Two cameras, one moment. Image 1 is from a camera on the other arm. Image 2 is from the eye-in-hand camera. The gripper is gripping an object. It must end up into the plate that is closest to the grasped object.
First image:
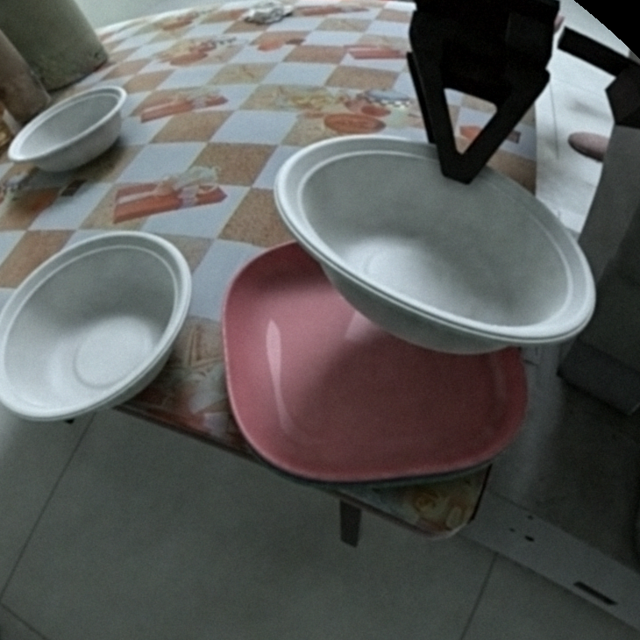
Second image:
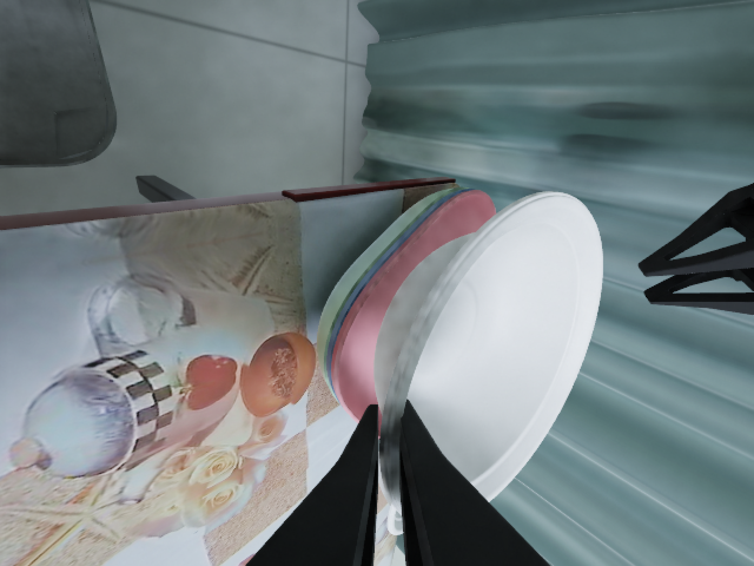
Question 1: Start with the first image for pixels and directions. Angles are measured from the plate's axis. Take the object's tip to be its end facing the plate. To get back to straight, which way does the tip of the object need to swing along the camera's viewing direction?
Away from the camera

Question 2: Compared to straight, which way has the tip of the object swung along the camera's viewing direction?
Toward the camera

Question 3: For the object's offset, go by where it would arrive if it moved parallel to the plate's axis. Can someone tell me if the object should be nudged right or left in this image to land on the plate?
It should be nudged left.

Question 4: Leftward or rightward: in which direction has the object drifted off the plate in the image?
Rightward

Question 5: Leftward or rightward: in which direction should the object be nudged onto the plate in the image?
Leftward

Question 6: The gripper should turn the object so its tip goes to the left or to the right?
So the tip goes to the right.

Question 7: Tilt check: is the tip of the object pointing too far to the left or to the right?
left

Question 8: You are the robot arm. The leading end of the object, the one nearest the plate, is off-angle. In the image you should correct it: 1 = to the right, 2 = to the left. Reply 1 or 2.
1

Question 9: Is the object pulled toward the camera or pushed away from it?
pushed

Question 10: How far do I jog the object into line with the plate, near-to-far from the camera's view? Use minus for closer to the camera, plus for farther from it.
-22 mm
